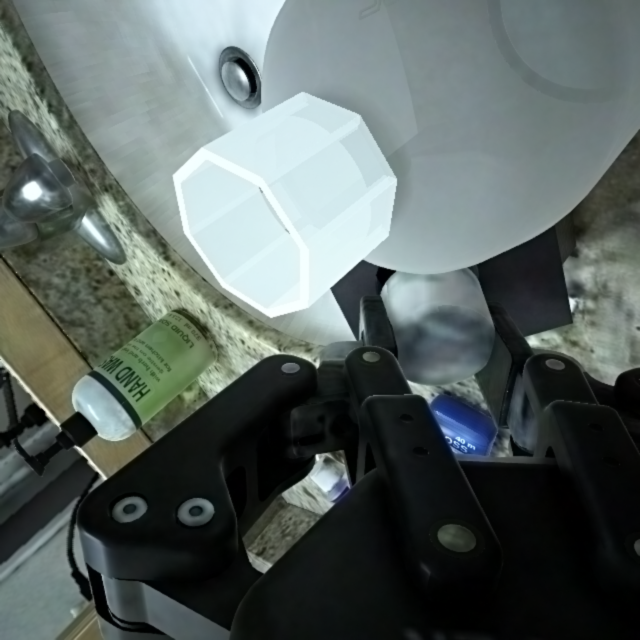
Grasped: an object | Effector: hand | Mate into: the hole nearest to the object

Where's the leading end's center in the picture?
(429, 300)
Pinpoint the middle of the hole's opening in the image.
(426, 282)
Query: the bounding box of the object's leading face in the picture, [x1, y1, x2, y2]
[379, 258, 481, 338]
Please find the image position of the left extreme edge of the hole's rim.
(376, 293)
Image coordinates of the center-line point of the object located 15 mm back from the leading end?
(436, 333)
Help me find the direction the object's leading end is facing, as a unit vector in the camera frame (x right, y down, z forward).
[0.02, -0.64, 0.77]
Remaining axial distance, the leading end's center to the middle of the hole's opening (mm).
12.5 mm
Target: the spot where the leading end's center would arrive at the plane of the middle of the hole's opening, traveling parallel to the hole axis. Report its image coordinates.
(424, 277)
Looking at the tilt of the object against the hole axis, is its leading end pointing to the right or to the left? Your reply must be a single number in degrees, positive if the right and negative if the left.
+0.3
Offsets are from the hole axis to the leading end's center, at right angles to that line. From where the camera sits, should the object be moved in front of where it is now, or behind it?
behind
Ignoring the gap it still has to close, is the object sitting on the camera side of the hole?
Yes
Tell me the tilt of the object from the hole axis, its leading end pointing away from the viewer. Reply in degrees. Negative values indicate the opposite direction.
-1.4
